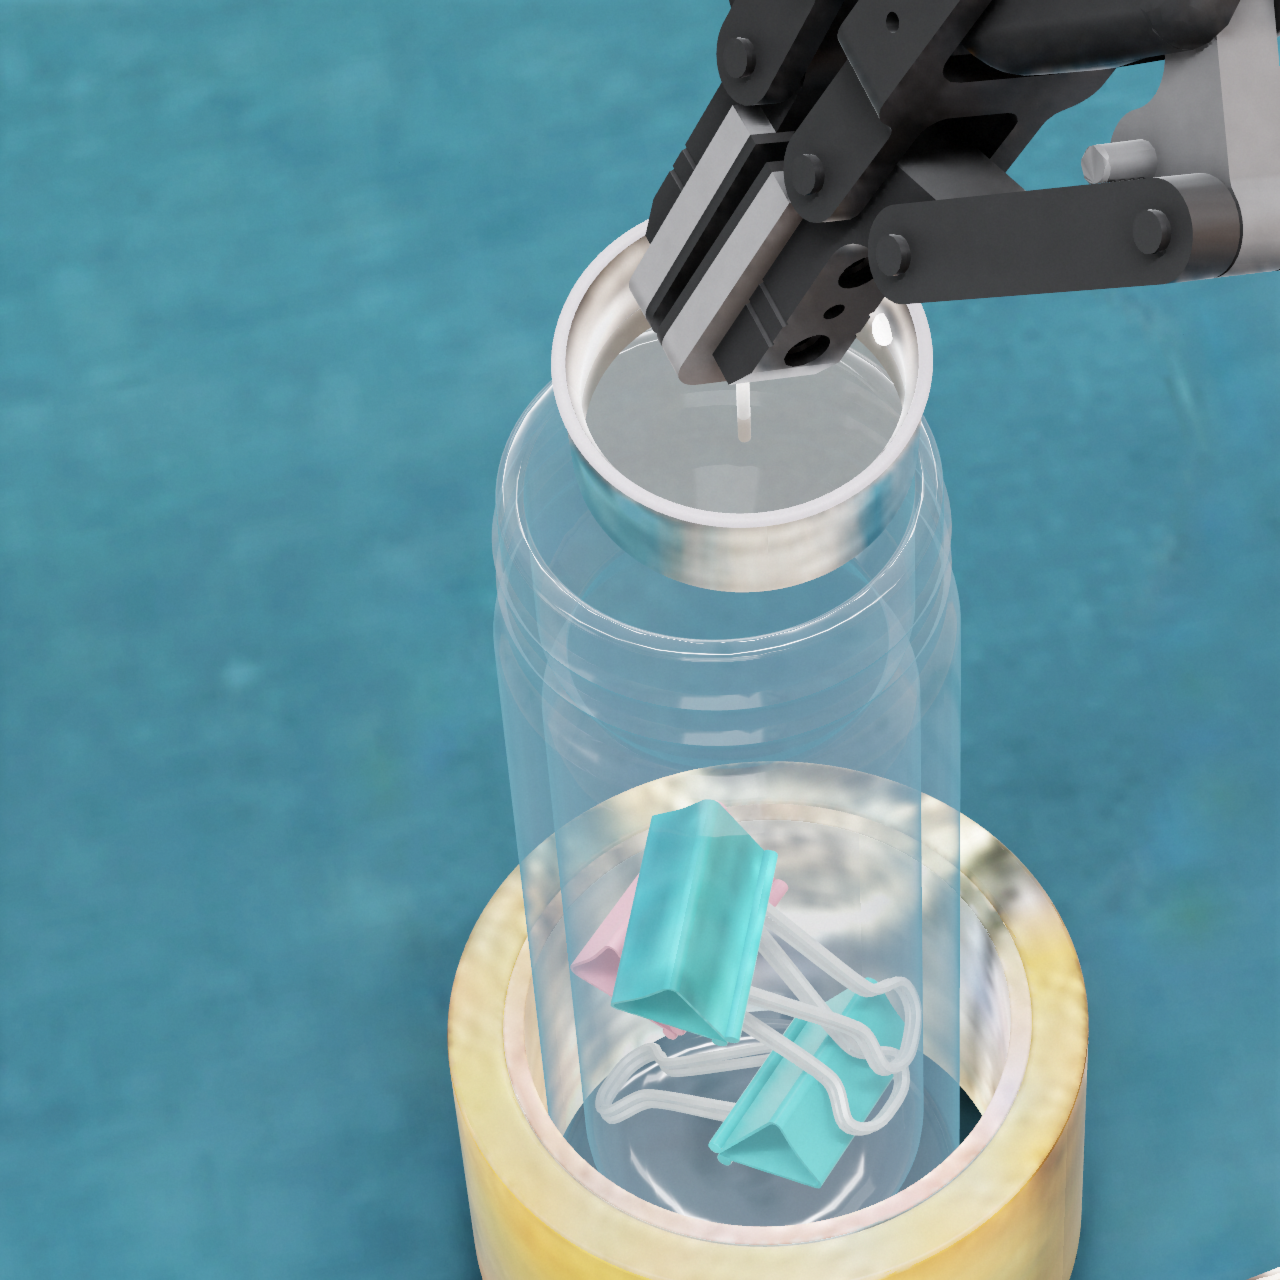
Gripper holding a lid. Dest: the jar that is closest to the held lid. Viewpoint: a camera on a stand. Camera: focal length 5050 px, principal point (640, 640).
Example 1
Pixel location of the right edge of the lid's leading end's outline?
(918, 430)

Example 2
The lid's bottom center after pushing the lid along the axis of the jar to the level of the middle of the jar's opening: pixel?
(746, 468)

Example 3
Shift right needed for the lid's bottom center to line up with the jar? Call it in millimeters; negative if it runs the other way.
-3.9

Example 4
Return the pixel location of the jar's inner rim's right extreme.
(917, 470)

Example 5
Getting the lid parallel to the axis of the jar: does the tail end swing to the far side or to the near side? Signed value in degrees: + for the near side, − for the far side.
-11

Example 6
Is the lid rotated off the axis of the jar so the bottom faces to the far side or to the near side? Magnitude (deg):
11 deg to the far side

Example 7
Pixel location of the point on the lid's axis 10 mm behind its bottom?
(743, 402)

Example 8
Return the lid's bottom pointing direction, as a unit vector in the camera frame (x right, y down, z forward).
[0.04, 0.46, 0.89]

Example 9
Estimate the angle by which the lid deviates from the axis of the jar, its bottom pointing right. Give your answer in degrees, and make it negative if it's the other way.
0

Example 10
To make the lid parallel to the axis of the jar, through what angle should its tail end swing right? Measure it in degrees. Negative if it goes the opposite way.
0

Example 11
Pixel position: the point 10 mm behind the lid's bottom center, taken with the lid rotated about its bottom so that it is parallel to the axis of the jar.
(742, 391)

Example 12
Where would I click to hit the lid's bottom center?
(744, 439)

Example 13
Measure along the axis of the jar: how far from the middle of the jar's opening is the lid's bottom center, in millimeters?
6.3 mm

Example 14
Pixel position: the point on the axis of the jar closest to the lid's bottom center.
(716, 451)

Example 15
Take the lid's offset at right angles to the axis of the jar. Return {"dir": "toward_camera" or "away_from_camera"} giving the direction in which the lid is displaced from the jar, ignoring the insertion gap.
{"dir": "away_from_camera"}

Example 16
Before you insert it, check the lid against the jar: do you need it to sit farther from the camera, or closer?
Closer
